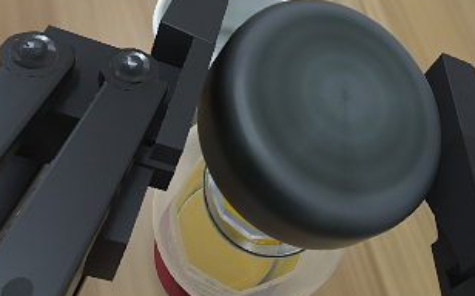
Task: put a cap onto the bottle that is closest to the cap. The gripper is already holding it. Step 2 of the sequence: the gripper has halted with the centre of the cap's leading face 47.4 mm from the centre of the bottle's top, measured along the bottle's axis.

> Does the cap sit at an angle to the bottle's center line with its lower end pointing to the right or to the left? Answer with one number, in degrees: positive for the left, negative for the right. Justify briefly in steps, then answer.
Lower end at (311, 125)
10 mm back along its center line: (337, 103)
If it were straight, that would be at (324, 107)
The difference has a component of 13.2 px to the right
At about 5.98 px/mm, that's 13.2 / 5.98 = 2.2 mm
Its top leans asin(2.2 / 10) = 13° that way, so its lower end points to the left
Answer: +13
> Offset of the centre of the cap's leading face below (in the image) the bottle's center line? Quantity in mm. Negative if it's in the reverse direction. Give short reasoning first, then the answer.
Lower end at (311, 125), bottle at (276, 166)
Gap along the axis ≈ 47.4 mm
Pushed straight on, it lands at (272, 176)
Its miss has a component of 10.3 px toward the bottom of the picture
Scale that way ≈ 3.82 px/mm
Offset = 10.3 / 3.82 = 2.7 mm
Answer: +2.7
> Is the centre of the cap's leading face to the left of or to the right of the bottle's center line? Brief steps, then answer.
Lower end at (311, 125), bottle at (276, 166)
Gap along the axis ≈ 47.4 mm
Pushed straight on, it lands at (272, 176)
Its miss has a component of 3.4 px to the left
Scale that way ≈ 3.7 px/mm
Offset = 3.4 / 3.7 = 0.9 mm
Answer: Left
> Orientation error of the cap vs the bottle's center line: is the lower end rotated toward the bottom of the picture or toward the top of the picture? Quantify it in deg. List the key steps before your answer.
Lower end at (311, 125)
10 mm back along its center line: (337, 103)
If it were straight, that would be at (324, 107)
The difference has a component of 5.3 px toward the top of the picture
At about 5.89 px/mm, that's 5.3 / 5.89 = 0.9 mm
Its top leans asin(0.9 / 10) = 5° that way, so its lower end points toward the bottom of the picture
Answer: Down, 5°
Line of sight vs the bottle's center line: 15°
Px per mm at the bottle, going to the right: 3.7
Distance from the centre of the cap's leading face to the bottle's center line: 2.8 mm
